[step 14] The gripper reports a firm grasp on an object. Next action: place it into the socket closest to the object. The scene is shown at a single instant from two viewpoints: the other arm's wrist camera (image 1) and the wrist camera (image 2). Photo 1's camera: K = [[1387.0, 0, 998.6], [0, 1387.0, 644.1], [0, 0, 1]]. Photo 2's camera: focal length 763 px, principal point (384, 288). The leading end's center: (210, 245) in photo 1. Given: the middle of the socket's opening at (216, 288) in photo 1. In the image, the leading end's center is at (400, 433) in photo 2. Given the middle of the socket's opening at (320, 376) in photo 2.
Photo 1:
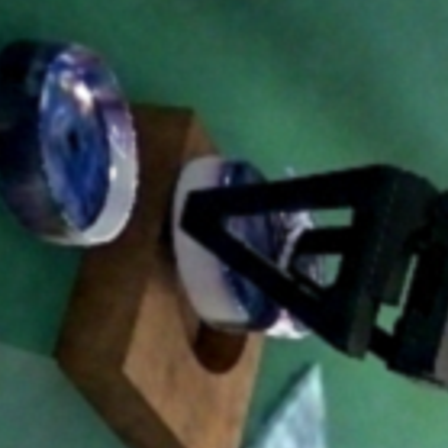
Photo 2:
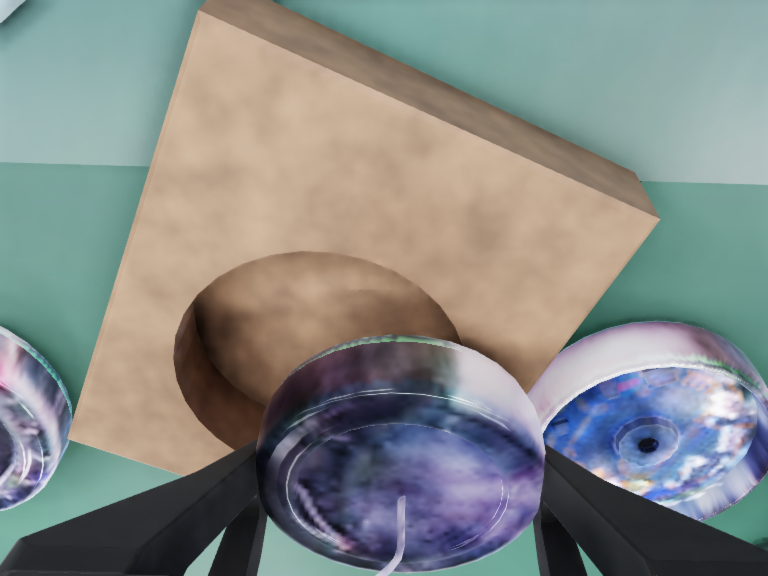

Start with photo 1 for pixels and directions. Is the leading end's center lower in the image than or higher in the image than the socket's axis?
Higher
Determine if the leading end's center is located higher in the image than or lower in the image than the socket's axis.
Higher
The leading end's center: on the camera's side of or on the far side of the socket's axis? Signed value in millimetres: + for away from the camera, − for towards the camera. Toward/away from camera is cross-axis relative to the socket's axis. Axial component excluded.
-16.3
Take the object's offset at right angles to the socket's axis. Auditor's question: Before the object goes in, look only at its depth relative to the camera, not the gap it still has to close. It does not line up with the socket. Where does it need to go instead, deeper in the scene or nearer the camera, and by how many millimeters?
Deeper in the scene, 16.3 mm
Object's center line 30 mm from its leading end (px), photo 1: (293, 247)
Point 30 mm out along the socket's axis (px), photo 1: (296, 294)
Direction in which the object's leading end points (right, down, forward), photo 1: [-0.99, 0.01, -0.12]
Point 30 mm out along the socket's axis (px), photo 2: (304, 475)
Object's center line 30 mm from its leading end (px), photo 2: (398, 546)
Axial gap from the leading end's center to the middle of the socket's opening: 5.3 mm
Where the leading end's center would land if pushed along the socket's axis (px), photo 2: (400, 417)
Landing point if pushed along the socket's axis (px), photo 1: (195, 244)
